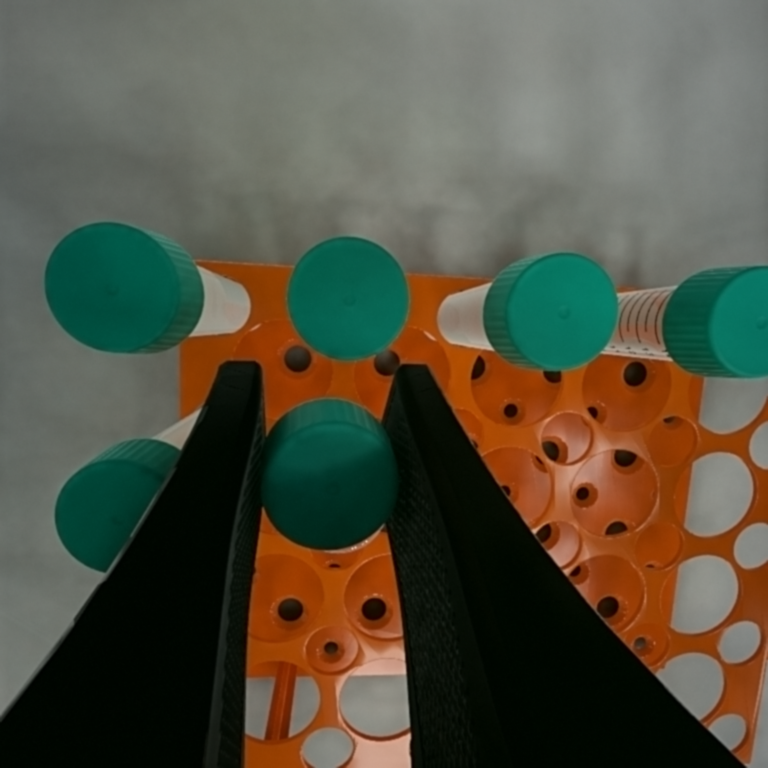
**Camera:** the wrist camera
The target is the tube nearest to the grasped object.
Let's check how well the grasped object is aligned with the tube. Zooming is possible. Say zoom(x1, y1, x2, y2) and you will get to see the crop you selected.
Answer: zoom(160, 290, 480, 610)
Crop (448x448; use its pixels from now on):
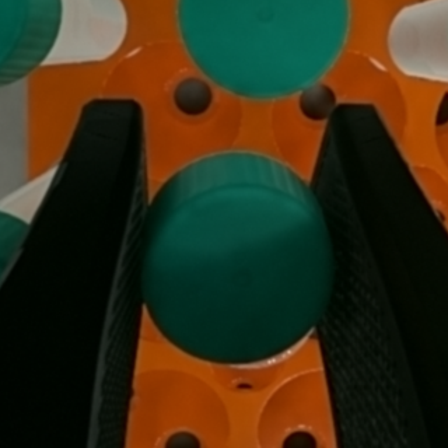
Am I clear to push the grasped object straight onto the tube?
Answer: No. Tilt the grasped object's back end 5 degrees left and 4 degrees closer to the camera, pivoting on its leading end. Move the grasped object 2.5 mm right and 8.7 mm farther from the camera. Then slide it straight on.
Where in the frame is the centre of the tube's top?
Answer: (251, 304)
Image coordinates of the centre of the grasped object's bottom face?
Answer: (234, 238)
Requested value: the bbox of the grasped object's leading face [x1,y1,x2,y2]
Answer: [141, 150, 323, 321]
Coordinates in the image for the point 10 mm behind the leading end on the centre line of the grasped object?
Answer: (240, 274)
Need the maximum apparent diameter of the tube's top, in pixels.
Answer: 136
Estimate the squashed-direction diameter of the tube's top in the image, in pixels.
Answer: 128
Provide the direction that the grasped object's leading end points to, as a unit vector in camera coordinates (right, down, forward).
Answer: [-0.18, -0.20, 0.96]
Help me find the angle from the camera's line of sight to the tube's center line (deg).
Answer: 22
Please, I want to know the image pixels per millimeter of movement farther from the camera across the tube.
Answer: 7.8
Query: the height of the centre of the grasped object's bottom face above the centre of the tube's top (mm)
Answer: 1.6
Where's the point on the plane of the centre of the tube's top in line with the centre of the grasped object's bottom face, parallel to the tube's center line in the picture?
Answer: (235, 234)
